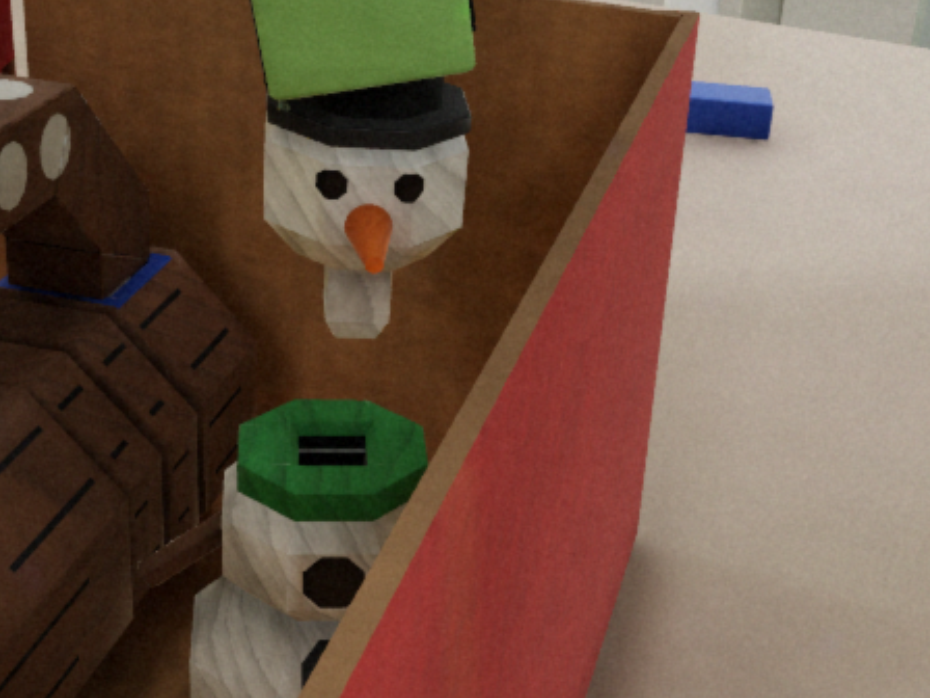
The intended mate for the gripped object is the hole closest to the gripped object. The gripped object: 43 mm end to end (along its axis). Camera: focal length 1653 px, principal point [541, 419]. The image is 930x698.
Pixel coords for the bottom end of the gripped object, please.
[354, 330]

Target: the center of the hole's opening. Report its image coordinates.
[332, 443]

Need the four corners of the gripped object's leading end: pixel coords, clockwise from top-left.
[327, 317], [378, 319], [382, 342], [329, 340]

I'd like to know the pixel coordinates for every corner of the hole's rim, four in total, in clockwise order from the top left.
[293, 424], [369, 424], [373, 463], [294, 463]

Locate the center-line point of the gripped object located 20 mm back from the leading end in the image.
[362, 184]

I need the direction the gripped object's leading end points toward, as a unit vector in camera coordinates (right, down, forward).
[-0.11, 0.87, 0.48]

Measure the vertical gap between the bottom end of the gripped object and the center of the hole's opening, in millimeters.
16.8

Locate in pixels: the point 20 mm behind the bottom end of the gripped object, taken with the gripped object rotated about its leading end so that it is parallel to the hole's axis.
[358, 184]

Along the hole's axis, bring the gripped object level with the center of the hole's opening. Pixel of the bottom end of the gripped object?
[351, 442]

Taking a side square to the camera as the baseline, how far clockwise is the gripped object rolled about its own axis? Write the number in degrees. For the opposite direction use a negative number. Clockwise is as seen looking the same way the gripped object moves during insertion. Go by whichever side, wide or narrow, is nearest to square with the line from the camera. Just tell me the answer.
-4

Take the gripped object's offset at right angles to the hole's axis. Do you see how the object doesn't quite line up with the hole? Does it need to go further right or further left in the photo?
It needs to go further left.

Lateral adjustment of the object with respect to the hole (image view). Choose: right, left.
Left

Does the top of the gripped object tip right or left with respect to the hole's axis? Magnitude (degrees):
2 deg right

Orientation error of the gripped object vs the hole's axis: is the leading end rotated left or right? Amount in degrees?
2 deg left
